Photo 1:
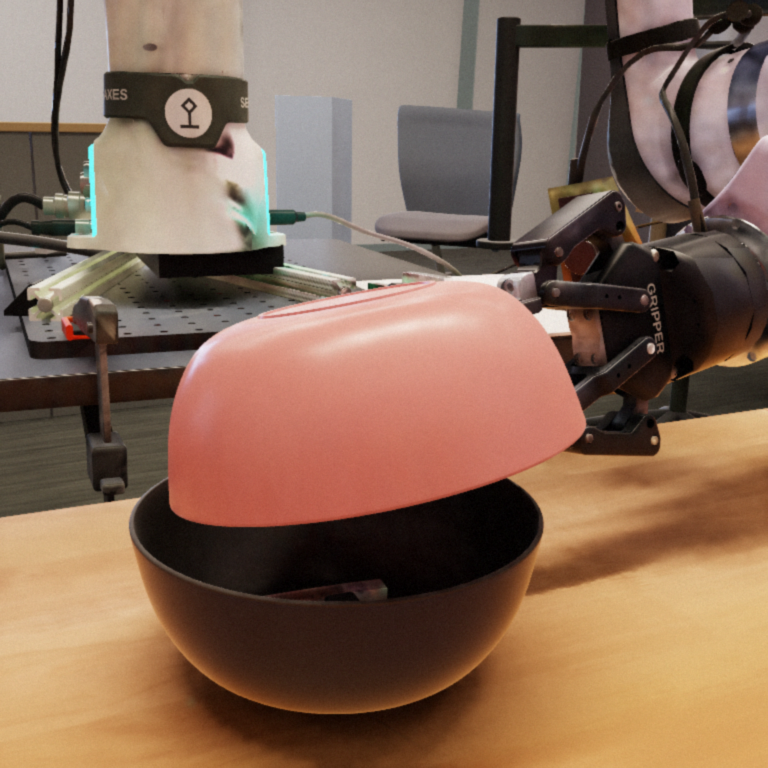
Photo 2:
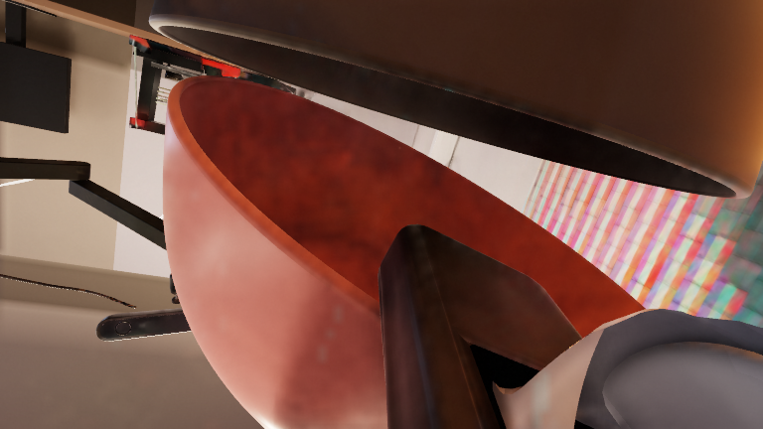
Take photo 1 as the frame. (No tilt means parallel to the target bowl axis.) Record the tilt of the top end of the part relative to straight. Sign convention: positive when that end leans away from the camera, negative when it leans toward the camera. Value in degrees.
6.6°
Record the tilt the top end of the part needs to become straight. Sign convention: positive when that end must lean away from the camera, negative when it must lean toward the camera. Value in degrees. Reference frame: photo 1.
-6.6°
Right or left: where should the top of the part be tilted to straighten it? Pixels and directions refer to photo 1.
right
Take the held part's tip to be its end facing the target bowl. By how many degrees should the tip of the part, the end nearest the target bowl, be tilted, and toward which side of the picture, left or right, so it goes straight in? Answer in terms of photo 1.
11.5° to the left
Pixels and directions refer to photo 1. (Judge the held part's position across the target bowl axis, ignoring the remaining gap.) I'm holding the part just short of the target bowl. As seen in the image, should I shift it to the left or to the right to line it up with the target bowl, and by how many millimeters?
To the left, 16.0 mm
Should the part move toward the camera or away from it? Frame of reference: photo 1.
away
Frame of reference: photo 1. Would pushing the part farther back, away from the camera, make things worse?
No
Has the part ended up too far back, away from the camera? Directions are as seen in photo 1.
No
